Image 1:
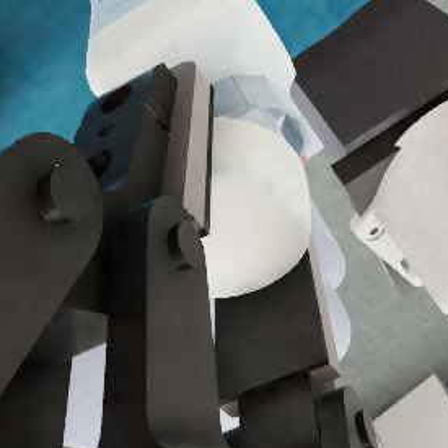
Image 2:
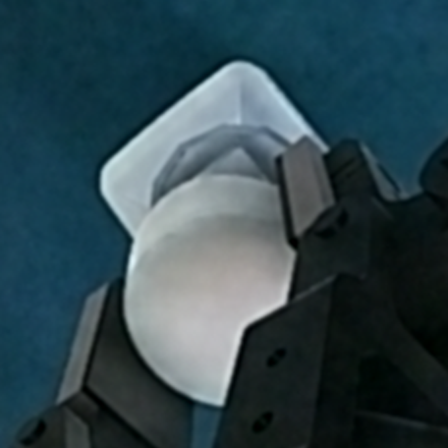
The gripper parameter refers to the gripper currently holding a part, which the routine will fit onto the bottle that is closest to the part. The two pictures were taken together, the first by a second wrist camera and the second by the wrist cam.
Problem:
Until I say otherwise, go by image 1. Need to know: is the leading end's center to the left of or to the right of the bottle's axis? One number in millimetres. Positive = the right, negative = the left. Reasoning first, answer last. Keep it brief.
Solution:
Leading end at [217, 180], bottle at [246, 158]
Gap along the axis ≈ 6.0 mm
Pushed straight on, it lands at [209, 160]
Its miss has a component of 34.6 px to the left
Scale that way ≈ 4.47 px/mm
Offset = 34.6 / 4.47 = 7.7 mm
Answer: -7.7
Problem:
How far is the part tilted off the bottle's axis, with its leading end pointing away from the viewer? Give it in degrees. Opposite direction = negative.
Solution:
7
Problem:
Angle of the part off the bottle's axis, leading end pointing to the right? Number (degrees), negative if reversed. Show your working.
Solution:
Leading end at [217, 180]
10 mm back along its center line: [215, 220]
If it were straight, that would be at [231, 219]
The difference has a component of 16.0 px to the left
At about 5.32 px/mm, that's 16.0 / 5.32 = 3.0 mm
Its back end leans asin(3.0 / 10) = 17° that way, so its leading end points to the right
Answer: 17
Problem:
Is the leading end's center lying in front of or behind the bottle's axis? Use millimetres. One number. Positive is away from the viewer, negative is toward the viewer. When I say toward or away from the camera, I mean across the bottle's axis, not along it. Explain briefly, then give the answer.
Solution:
Leading end at [217, 180], bottle at [246, 158]
Gap along the axis ≈ 6.0 mm
Pushed straight on, it lands at [209, 160]
Its miss has a component of 14.7 px toward the viewer
Scale that way ≈ 3.02 px/mm
Offset = 14.7 / 3.02 = 4.9 mm
Answer: -4.9
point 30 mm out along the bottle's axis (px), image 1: [303, 277]
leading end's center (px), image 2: [233, 271]
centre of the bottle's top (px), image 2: [239, 214]
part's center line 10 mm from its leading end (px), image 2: [233, 300]
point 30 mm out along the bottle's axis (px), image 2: [236, 239]
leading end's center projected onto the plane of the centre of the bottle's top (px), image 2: [233, 265]
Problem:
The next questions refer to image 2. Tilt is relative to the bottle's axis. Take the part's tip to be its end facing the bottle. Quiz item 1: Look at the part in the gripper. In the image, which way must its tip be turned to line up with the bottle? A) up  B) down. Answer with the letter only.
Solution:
B
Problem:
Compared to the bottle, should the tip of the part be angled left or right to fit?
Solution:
Right.
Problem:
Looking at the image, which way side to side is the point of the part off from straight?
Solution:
Left
